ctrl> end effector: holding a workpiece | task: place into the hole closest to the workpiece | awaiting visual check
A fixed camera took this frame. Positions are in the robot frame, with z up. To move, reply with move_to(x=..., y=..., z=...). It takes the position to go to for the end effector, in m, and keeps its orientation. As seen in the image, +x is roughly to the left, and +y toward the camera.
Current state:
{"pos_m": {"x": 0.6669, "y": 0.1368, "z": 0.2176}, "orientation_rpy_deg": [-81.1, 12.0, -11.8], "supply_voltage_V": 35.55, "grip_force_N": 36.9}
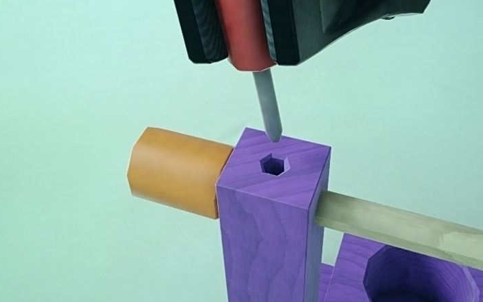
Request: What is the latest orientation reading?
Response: [-81.1, 12.0, -11.8]
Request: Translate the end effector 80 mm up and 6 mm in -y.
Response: move_to(x=0.6669, y=0.1308, z=0.2976)
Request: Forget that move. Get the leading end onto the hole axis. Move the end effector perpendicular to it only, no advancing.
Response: move_to(x=0.6670, y=0.1393, z=0.2176)
